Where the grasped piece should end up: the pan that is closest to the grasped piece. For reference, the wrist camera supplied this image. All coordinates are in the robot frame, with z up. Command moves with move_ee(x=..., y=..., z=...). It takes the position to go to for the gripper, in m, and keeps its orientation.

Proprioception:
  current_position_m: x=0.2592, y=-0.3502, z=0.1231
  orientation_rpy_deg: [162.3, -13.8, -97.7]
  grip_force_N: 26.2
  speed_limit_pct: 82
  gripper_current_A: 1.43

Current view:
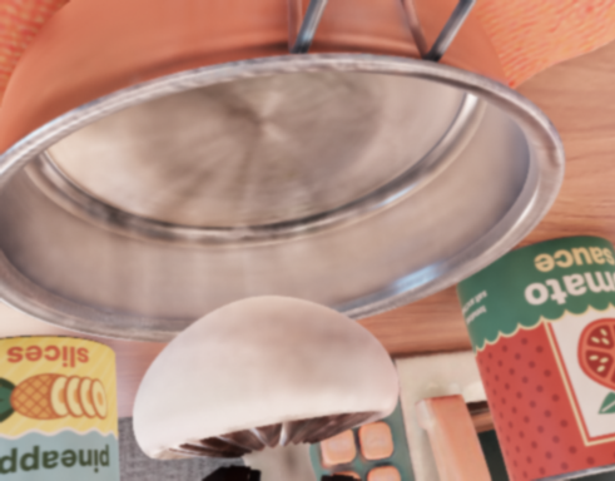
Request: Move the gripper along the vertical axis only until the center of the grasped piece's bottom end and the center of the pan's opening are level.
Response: move_ee(x=0.2592, y=-0.3502, z=0.1178)
